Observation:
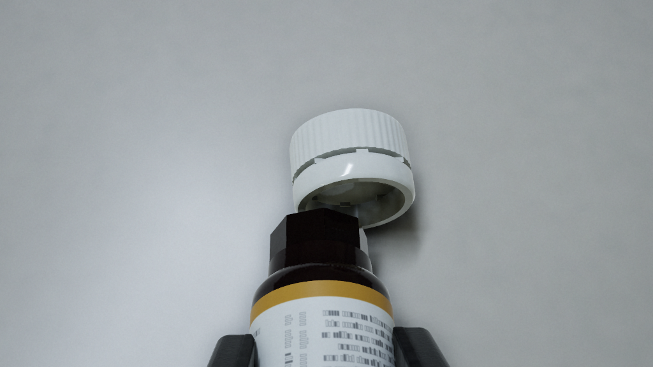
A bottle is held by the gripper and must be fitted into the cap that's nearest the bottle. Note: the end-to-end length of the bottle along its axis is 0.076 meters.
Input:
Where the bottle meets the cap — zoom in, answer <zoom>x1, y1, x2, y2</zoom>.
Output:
<zoom>170, 37, 500, 367</zoom>
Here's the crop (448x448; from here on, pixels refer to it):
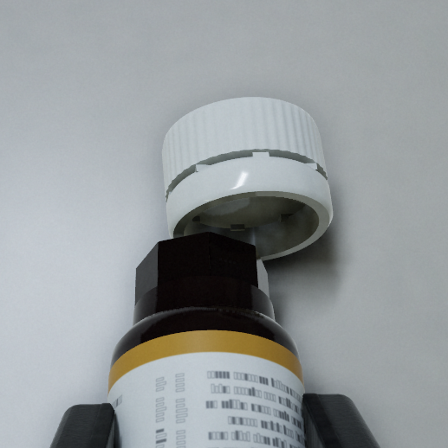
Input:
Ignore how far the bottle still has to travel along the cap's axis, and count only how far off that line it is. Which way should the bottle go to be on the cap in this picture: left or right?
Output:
right
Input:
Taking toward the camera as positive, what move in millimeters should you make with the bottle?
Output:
2.1 mm
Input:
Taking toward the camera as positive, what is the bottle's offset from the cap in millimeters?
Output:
-2.1 mm
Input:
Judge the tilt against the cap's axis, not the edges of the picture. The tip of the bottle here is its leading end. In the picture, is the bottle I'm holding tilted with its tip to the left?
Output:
No
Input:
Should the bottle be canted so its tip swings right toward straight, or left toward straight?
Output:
Left
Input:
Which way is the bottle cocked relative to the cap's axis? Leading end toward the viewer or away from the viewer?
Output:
Away
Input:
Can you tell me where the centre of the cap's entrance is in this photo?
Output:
(251, 229)
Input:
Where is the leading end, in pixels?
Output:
(202, 270)
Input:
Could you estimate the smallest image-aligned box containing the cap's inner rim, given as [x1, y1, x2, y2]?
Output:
[183, 196, 319, 259]
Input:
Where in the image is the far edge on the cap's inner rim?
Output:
(252, 258)
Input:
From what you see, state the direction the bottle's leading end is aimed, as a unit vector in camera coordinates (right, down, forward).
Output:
[-0.04, -0.77, 0.63]
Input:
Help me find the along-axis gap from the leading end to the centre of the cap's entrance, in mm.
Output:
4.4
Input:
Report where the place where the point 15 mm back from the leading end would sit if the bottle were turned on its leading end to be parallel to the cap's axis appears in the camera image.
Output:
(212, 377)
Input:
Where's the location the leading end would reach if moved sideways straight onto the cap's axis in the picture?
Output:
(255, 258)
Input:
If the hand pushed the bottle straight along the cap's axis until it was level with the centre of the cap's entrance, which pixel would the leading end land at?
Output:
(199, 242)
